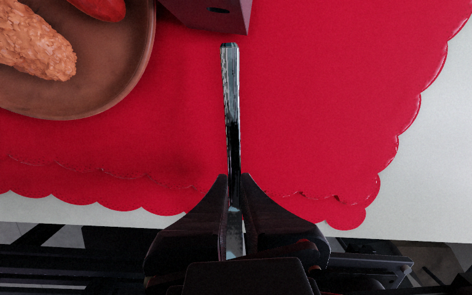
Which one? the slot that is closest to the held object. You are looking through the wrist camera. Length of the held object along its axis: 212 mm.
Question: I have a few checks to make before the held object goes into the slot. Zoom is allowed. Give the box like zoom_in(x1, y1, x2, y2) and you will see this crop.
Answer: zoom_in(170, 0, 300, 130)
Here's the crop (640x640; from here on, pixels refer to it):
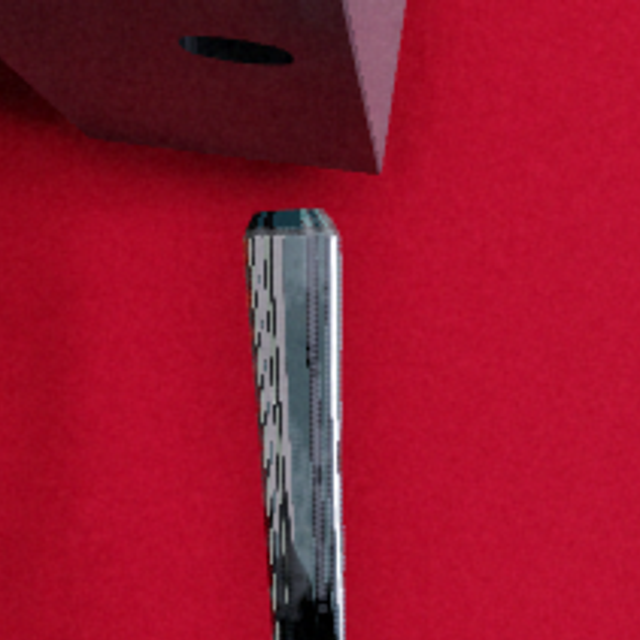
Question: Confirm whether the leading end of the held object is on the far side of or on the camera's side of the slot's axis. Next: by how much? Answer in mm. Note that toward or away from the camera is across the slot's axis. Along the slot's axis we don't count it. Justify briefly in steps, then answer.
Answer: Leading end at [290, 211], slot at [236, 51]
Gap along the axis ≈ 12.5 mm
Pushed straight in, it lands at [306, 72]
Its miss has a component of 5.7 px away from the camera
Scale that way ≈ 4.14 px/mm
Offset = 5.7 / 4.14 = 1.4 mm
Final answer: Far side, 1.4 mm
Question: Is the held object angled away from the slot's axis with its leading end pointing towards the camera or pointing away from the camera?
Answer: Towards
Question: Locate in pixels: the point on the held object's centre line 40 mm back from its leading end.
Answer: [302, 581]
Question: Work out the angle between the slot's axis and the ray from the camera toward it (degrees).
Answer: 71°
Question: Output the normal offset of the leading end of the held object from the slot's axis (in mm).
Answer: 7.3 mm
